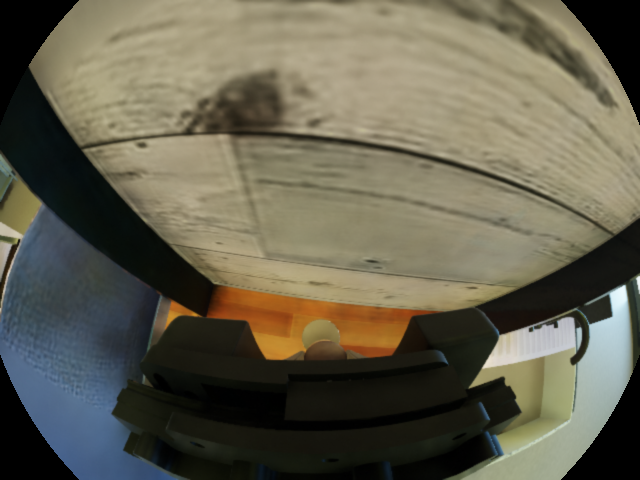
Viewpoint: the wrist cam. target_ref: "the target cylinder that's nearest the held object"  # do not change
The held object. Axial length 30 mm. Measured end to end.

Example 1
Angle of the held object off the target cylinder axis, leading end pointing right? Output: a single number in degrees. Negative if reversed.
2
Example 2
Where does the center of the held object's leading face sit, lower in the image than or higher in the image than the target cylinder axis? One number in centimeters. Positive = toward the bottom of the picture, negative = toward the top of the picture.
1.60
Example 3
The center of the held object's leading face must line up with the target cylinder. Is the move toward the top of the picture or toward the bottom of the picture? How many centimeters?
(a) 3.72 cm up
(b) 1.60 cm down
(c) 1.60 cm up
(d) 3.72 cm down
c
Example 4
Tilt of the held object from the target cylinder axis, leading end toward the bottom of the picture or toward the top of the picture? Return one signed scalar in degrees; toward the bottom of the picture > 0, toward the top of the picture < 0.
-3
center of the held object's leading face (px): (324, 357)
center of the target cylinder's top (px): (320, 337)
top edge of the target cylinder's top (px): (320, 318)
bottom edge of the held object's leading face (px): (324, 376)
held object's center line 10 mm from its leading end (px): (324, 359)
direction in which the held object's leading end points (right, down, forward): [-0.02, 0.39, 0.92]
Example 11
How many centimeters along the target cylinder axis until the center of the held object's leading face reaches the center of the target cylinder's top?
Can't tell exactly when looking along the axis: about 0.00 to 1.70 cm. A side view would help.
